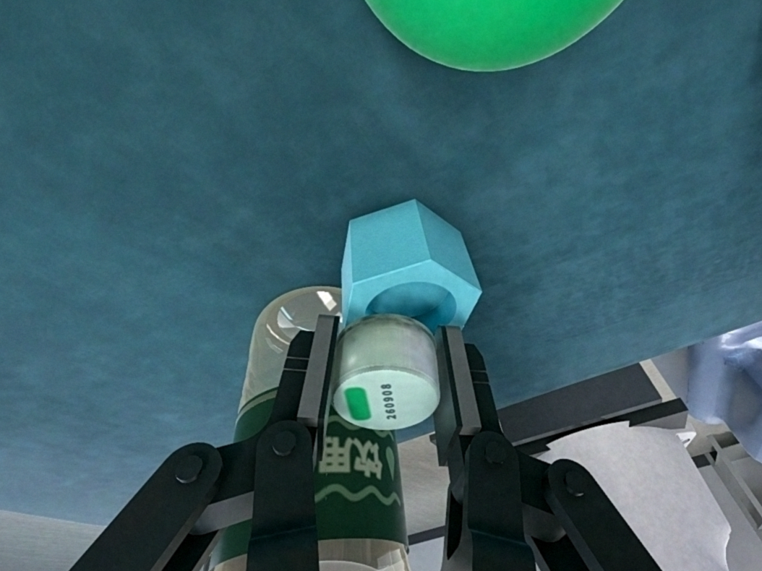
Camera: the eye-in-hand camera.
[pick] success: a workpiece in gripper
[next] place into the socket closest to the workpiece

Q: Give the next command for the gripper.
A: Swing the workpiece's back end 5.1° right and 6.8° away from the camera, pivoting on its leading end. Move the workpiece 10.7 mm right and 7.3 mm away from the camera. Then guide it straight in.
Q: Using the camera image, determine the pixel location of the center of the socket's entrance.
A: (411, 313)
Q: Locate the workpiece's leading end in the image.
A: (386, 348)
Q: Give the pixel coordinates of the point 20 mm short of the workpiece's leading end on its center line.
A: (385, 402)
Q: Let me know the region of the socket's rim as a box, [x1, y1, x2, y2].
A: [364, 281, 456, 341]
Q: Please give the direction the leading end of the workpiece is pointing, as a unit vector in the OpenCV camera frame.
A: [-0.02, -0.60, 0.80]
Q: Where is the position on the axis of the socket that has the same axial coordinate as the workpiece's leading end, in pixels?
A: (418, 355)
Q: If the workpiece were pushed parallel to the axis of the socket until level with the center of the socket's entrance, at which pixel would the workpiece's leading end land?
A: (381, 305)
